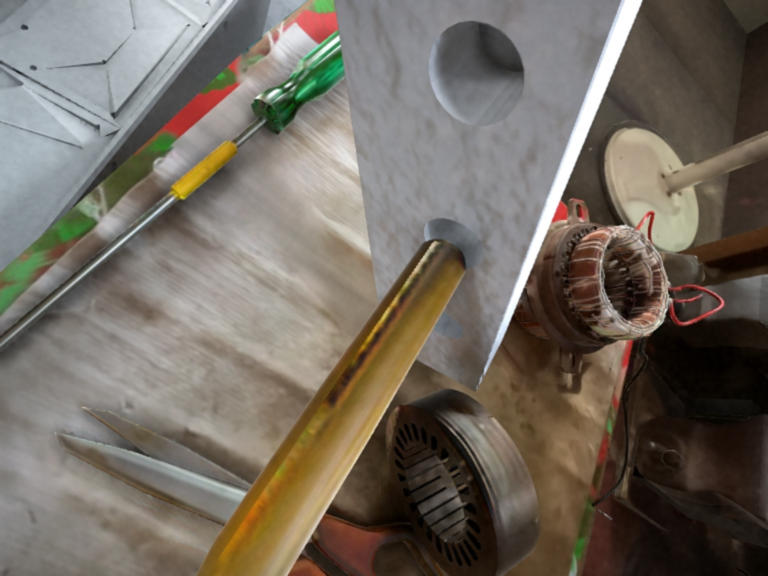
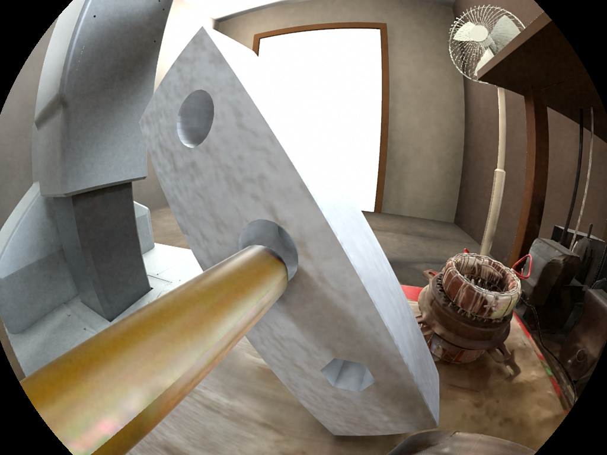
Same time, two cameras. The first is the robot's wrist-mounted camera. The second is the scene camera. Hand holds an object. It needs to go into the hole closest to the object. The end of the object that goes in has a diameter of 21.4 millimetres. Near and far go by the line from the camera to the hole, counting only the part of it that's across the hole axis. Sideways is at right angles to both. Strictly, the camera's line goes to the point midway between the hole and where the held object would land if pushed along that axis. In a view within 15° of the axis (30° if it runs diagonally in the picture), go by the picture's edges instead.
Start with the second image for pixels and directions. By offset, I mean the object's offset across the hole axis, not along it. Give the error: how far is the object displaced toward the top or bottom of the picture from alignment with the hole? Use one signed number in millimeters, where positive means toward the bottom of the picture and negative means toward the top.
+4.8 mm

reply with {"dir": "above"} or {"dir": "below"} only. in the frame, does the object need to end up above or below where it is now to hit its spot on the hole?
{"dir": "above"}

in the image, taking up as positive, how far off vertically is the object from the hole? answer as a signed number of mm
-4.8 mm
